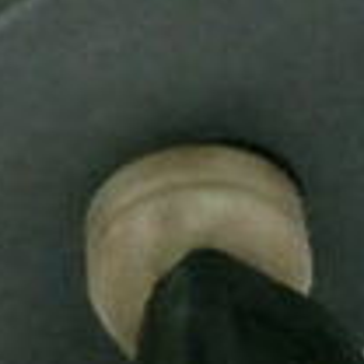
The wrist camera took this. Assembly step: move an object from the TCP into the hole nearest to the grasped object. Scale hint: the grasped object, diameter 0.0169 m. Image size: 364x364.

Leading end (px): [194, 220]
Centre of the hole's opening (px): [195, 216]
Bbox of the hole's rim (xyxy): [86, 139, 302, 288]
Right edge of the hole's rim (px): [301, 183]
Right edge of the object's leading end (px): [300, 198]
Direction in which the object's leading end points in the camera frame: [-0.05, -0.57, 0.82]
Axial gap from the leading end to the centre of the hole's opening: 2.2 mm
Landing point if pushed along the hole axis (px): [187, 198]

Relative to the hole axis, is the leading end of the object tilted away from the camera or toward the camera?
Away

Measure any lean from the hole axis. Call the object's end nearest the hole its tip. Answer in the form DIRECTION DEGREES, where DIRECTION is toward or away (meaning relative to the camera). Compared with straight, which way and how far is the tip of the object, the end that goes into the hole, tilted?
away 7

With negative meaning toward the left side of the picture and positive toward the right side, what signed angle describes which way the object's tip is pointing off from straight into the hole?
+8°

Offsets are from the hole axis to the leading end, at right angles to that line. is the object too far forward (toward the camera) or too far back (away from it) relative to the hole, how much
too far forward, 2.5 mm
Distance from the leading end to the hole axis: 2.5 mm
